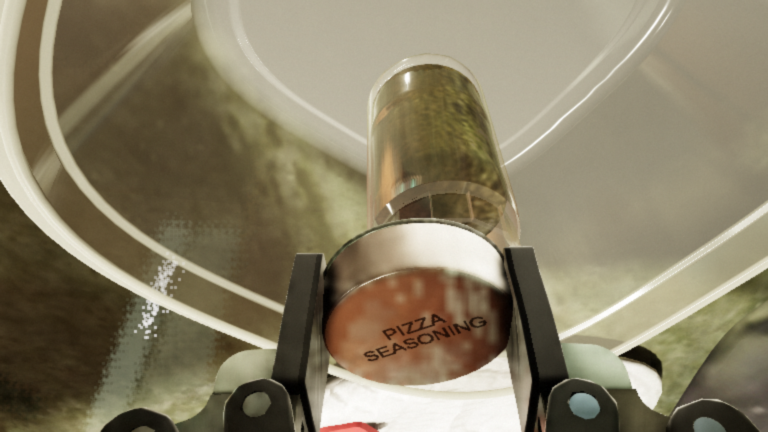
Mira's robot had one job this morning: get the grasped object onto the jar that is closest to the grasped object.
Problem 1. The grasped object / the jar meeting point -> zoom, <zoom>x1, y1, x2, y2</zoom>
<zoom>230, 90, 570, 430</zoom>
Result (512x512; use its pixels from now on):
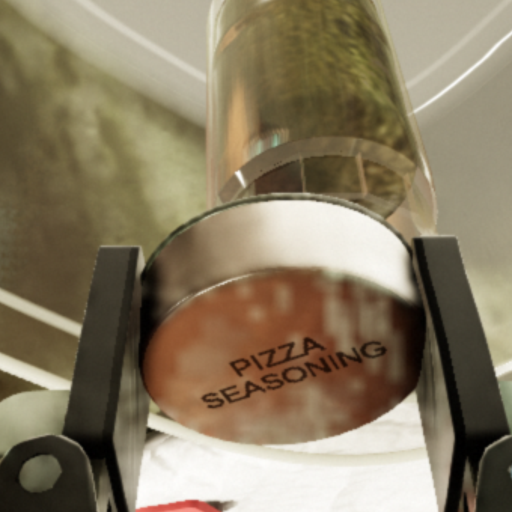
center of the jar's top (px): (330,276)
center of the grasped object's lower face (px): (277,293)
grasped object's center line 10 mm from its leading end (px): (283,343)
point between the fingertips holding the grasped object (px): (282,274)
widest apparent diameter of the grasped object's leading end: 282 px
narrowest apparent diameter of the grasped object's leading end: 187 px
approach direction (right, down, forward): [-0.02, -0.66, 0.75]
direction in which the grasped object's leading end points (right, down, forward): [-0.04, -0.67, 0.74]
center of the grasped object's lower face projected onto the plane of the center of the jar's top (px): (275,263)
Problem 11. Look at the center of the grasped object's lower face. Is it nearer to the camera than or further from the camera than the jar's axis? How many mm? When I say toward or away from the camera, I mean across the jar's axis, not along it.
nearer, 4.6 mm
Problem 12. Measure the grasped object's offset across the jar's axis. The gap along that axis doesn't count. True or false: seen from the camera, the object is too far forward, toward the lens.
True
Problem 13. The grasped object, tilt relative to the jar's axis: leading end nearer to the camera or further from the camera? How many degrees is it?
nearer, 1°
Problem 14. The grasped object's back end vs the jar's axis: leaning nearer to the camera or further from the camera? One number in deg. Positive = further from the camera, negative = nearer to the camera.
+1
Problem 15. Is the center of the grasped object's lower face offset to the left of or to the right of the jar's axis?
left
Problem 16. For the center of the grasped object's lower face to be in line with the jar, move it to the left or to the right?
right
